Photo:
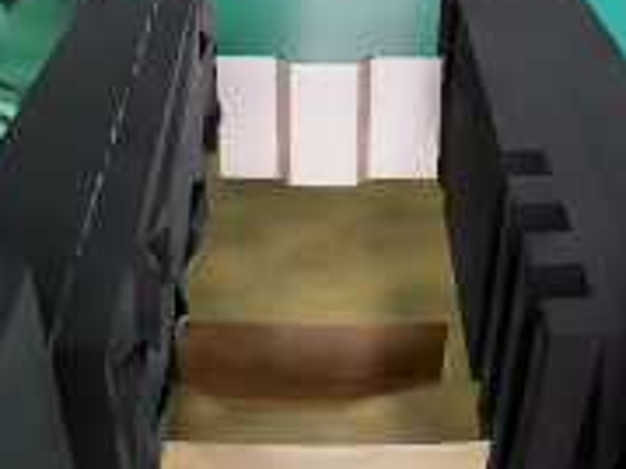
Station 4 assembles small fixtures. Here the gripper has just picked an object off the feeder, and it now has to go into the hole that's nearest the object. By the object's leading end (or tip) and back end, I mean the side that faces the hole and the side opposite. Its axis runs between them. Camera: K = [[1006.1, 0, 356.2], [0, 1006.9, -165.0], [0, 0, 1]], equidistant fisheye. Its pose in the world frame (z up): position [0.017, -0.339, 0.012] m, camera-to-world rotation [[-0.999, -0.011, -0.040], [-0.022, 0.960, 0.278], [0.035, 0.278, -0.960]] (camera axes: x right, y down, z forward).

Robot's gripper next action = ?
Move the object 2.6 mm left and 7.7 mm closer to the camera. Then slide it straight in.
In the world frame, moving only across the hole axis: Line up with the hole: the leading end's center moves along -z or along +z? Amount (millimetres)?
+z, 7.7 mm
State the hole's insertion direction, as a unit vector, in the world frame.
[0.00, 1.00, 0.00]
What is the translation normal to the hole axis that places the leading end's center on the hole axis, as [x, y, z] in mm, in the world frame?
[2.6, 0.0, 7.7]
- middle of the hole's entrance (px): [297, 364]
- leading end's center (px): [333, 174]
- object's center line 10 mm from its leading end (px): [334, 55]
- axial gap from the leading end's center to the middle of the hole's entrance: 12.2 mm
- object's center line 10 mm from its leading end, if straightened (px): [334, 55]
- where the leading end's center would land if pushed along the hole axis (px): [331, 296]
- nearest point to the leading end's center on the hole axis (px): [295, 239]
